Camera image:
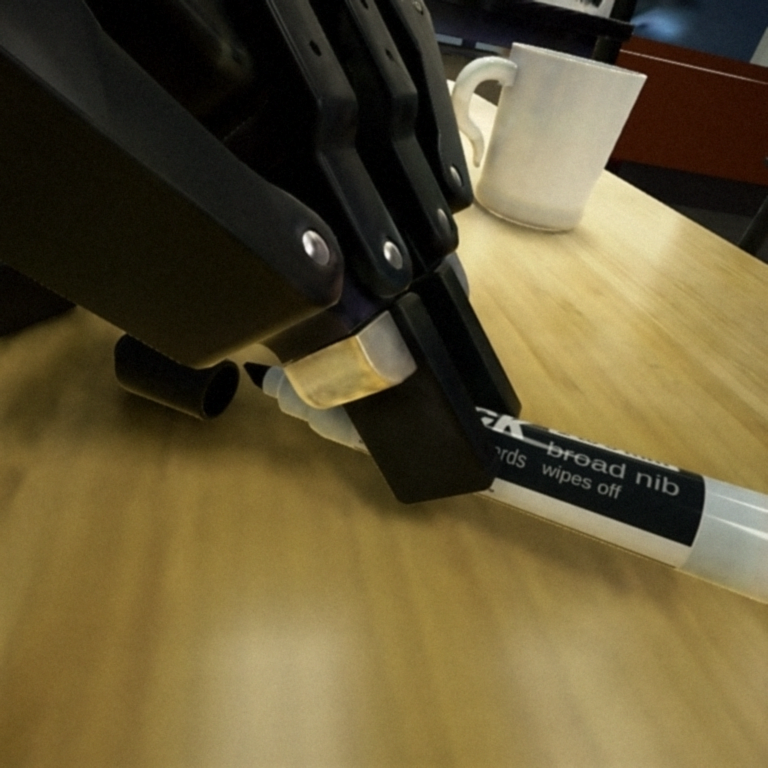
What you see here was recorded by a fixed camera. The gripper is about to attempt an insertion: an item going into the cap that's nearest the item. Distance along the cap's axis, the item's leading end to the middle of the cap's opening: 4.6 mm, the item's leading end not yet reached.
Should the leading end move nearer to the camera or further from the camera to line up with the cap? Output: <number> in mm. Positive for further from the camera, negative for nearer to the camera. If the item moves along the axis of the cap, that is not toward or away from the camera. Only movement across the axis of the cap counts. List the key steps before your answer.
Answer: Leading end at [245, 368], cap at [220, 391]
Gap along the axis ≈ 4.6 mm
Pushed straight in, it lands at [229, 361]
Its miss has a component of 5.8 px nearer to the camera
Scale that way ≈ 2.07 px/mm
Offset = 5.8 / 2.07 = 2.8 mm
=> 2.8
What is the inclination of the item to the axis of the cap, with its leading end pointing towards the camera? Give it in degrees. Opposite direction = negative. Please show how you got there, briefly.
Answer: Leading end at [245, 368]
50 mm back along its center line: [447, 437]
If it were straight, that would be at [441, 457]
The difference has a component of 1.6 px nearer to the camera
At about 0.48 px/mm, that's 1.6 / 0.48 = 3.3 mm
Its tail end leans asin(3.3 / 50) = 4° that way, so its leading end points further from the camera
=> -4
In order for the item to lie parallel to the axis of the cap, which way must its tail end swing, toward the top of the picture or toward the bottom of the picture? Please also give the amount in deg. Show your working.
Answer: Leading end at [245, 368]
50 mm back along its center line: [447, 437]
If it were straight, that would be at [441, 457]
The difference has a component of 19.9 px toward the top of the picture
At about 4.75 px/mm, that's 19.9 / 4.75 = 4.2 mm
Its tail end leans asin(4.2 / 50) = 5° that way, so its leading end points toward the bottom of the picture
=> down, 5 degrees
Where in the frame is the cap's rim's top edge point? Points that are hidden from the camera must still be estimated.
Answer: [233, 366]
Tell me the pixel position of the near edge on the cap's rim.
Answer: [207, 386]
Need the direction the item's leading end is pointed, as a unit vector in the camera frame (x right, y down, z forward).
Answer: [-0.91, -0.29, 0.29]
